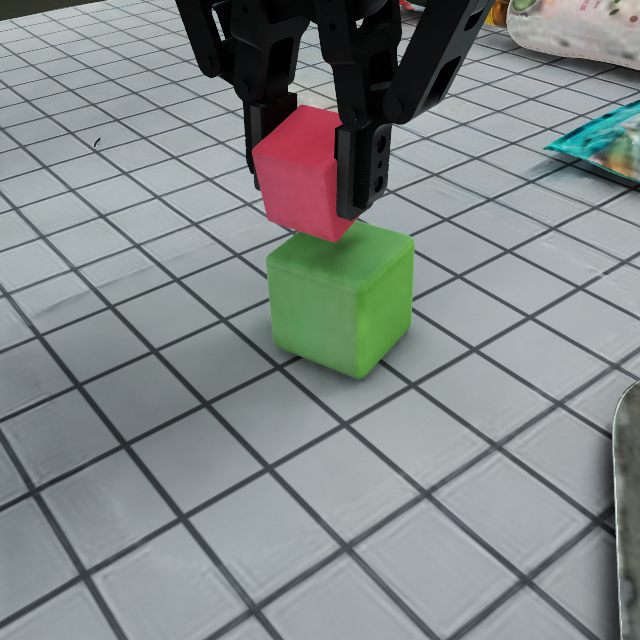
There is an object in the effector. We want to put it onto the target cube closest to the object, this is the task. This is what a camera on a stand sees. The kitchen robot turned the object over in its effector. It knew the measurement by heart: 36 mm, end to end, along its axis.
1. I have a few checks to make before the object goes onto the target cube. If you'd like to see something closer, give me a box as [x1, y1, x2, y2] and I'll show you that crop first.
[160, 60, 460, 360]
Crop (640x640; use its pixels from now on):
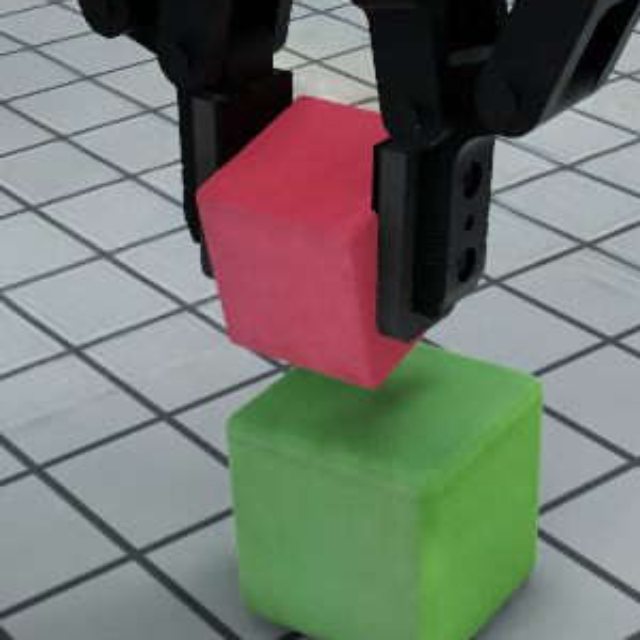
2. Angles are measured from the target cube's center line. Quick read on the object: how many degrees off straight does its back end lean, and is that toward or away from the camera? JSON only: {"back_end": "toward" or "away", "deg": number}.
{"back_end": "toward", "deg": 10.7}
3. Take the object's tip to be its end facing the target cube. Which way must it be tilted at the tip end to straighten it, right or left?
left
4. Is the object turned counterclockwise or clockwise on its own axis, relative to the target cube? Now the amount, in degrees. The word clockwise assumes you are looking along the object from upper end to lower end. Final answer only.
clockwise, 0.1 degrees
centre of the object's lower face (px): (349, 315)
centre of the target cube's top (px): (385, 394)
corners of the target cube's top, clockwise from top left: (223, 415), (351, 319), (543, 373), (426, 482)
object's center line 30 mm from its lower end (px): (328, 188)
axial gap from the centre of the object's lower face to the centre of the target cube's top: 16.8 mm
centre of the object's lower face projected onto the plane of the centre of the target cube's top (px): (352, 388)
